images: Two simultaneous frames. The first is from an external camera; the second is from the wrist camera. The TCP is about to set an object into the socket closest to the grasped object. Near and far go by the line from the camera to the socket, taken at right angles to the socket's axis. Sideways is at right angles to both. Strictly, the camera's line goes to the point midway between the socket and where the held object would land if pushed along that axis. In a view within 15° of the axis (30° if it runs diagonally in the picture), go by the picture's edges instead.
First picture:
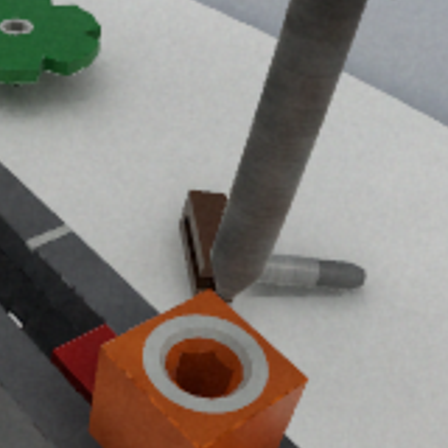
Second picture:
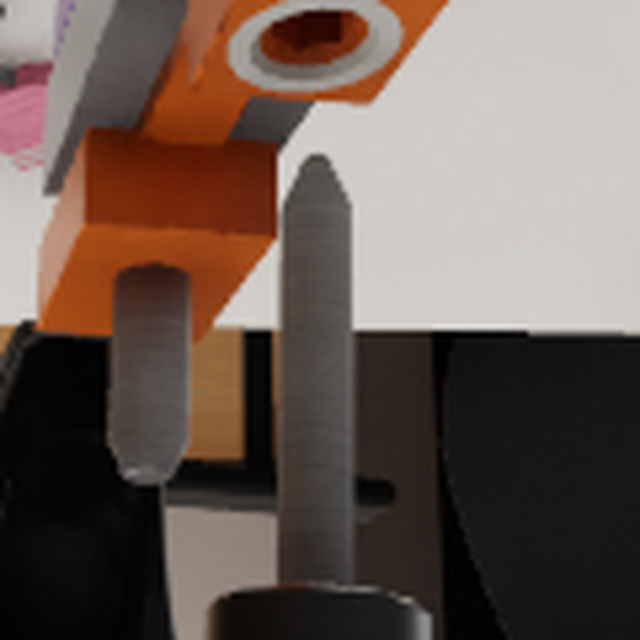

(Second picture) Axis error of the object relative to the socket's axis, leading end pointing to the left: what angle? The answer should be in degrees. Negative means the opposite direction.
-1.1

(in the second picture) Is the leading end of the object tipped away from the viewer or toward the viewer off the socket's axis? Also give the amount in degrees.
3.8 degrees toward

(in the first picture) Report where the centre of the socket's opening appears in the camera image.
(206, 361)

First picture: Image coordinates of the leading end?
(226, 292)

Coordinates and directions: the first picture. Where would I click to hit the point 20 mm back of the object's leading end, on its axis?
(278, 146)

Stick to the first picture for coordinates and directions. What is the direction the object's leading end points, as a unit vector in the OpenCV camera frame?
[-0.12, 0.65, 0.75]

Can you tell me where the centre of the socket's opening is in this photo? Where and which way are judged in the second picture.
(313, 46)

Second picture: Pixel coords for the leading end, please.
(316, 156)

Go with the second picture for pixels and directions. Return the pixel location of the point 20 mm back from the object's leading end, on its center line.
(315, 369)

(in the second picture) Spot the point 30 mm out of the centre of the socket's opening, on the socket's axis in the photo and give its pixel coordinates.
(318, 349)

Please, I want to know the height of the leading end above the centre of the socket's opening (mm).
11.4

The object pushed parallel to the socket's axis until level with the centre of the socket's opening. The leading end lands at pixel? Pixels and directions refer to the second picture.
(313, 46)

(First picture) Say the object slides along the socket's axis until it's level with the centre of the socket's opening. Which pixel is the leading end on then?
(206, 361)
